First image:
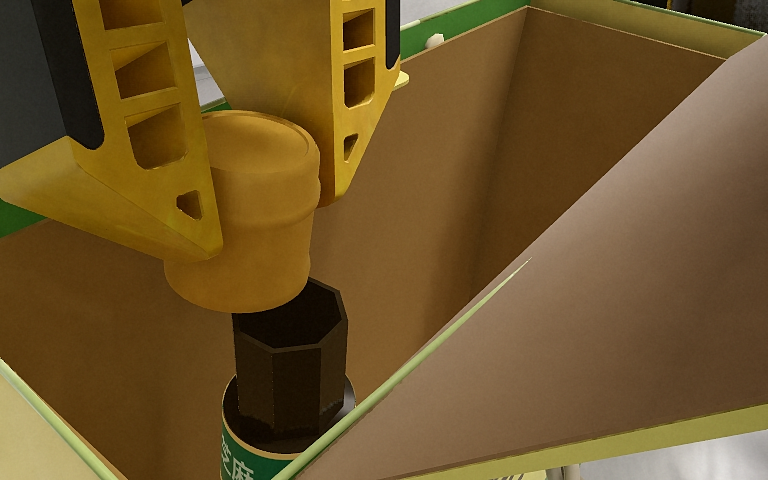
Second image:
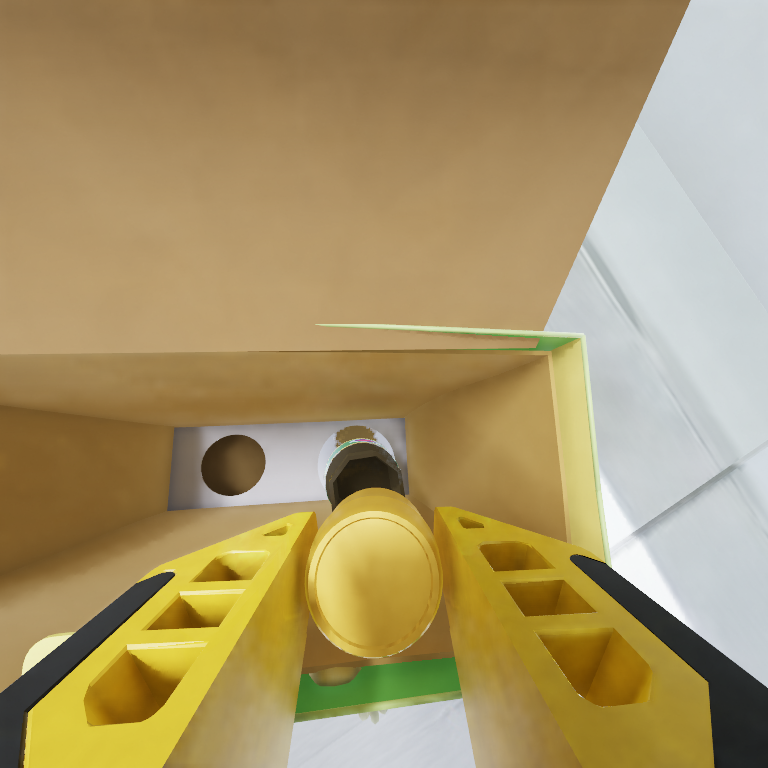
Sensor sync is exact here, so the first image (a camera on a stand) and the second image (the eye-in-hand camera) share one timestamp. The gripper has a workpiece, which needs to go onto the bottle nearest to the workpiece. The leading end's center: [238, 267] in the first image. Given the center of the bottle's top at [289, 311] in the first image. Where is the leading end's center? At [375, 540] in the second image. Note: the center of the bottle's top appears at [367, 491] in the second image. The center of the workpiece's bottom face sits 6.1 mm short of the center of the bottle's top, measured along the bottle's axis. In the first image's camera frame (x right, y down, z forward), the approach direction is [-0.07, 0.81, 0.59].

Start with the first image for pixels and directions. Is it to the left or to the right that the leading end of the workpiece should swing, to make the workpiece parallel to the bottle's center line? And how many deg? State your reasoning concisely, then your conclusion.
Leading end at [238, 267]
30 mm back along its center line: [245, 155]
If it were straight, that would be at [231, 157]
The difference has a component of 13.9 px to the right
At about 4.76 px/mm, that's 13.9 / 4.76 = 2.9 mm
Its rear end leans asin(2.9 / 30) = 6° that way, so its leading end points to the left
=> right, 6 degrees
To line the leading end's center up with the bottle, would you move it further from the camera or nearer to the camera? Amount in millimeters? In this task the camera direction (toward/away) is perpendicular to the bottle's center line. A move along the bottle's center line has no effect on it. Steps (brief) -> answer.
Leading end at [238, 267], bottle at [289, 311]
Gap along the axis ≈ 6.1 mm
Pushed straight on, it lands at [239, 287]
Its miss has a component of 26.2 px further from the camera
Scale that way ≈ 2.74 px/mm
Offset = 26.2 / 2.74 = 9.6 mm
=> nearer, 9.6 mm
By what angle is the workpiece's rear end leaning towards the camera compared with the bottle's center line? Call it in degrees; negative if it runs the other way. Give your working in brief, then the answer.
If it were straight, the workpiece would be seen about 52° from end-on
It's seen about 54° from end-on
Its rear end leans 54 - 52 = 2° further from the camera, so its leading end points nearer to the camera
=> -2
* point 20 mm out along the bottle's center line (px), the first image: [288, 242]
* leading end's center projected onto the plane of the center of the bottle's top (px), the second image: [374, 535]
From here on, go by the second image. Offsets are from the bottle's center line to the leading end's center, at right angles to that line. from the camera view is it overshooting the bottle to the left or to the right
to the right
